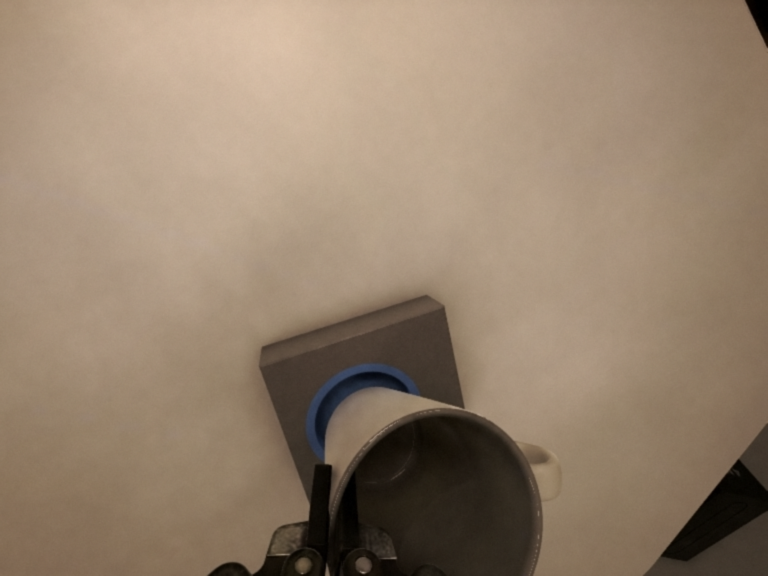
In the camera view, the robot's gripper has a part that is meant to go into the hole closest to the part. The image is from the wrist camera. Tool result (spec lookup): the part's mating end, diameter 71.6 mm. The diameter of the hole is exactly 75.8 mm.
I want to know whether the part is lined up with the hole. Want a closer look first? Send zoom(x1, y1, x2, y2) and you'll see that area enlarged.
zoom(270, 286, 560, 576)
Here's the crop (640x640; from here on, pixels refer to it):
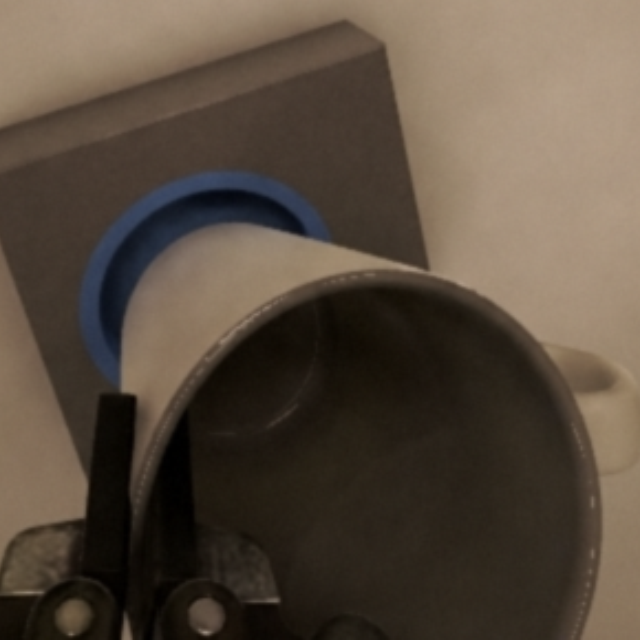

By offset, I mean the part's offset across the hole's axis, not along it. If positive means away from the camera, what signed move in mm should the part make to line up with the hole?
-6.1 mm

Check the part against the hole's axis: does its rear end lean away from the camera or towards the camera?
towards

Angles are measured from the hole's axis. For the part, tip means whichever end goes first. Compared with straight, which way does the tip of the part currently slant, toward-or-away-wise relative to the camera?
Away from the camera

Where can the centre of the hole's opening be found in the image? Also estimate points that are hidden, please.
(213, 294)

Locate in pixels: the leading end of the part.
(231, 334)

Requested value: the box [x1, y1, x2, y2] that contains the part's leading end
[121, 222, 335, 450]

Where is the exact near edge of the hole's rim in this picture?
(176, 199)

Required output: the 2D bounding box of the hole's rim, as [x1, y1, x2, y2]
[98, 189, 320, 394]

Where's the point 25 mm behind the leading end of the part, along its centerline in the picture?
(247, 356)

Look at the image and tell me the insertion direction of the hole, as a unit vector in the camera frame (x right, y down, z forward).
[-0.26, -0.21, 0.94]

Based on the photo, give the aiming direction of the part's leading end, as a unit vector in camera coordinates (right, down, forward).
[-0.22, 0.14, 0.97]

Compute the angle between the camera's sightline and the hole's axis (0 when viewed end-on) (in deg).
34

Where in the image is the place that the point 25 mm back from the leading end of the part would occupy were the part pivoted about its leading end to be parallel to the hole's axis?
(251, 385)

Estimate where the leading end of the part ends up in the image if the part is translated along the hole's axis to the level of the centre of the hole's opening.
(221, 307)
